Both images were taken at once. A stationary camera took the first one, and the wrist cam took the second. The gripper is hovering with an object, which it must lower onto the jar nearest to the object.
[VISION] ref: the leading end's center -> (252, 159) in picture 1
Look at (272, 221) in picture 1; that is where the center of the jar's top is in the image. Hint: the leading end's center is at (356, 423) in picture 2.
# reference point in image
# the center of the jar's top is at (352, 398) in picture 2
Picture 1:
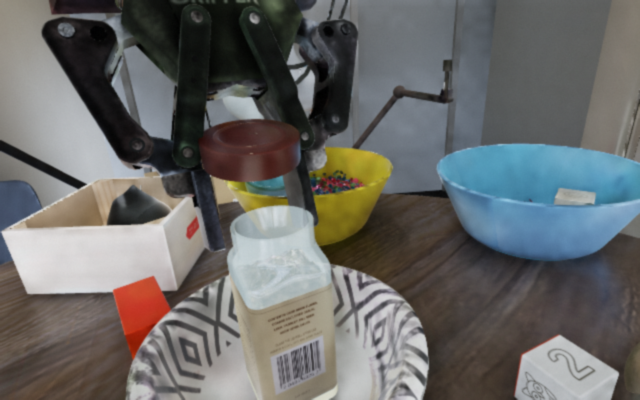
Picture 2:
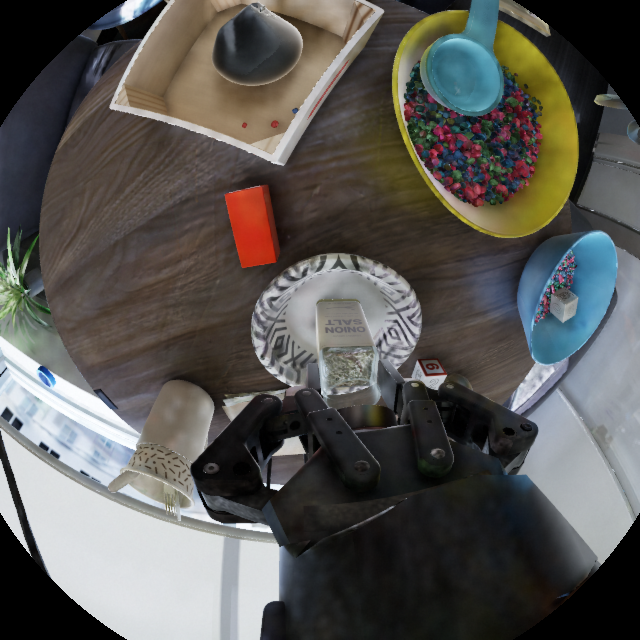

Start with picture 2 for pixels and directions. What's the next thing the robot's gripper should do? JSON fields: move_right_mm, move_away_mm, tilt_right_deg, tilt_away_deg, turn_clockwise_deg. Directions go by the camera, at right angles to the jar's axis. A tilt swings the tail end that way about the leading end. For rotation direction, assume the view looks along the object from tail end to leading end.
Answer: {"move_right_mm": 0.2, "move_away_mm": 10.9, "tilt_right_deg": 3, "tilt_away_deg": -9, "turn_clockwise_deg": 0}
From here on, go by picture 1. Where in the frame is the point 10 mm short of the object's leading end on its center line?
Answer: (250, 139)
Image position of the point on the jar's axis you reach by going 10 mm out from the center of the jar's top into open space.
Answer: (269, 201)
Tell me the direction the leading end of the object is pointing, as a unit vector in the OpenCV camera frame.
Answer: [-0.01, 0.86, 0.51]
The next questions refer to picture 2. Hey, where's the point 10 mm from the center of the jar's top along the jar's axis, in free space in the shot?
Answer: (354, 409)
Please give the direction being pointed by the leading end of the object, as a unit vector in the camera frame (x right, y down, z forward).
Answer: [-0.04, -0.67, 0.74]
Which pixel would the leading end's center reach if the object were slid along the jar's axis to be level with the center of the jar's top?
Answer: (350, 387)
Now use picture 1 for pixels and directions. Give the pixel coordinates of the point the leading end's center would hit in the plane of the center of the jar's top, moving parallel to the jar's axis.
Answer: (259, 215)
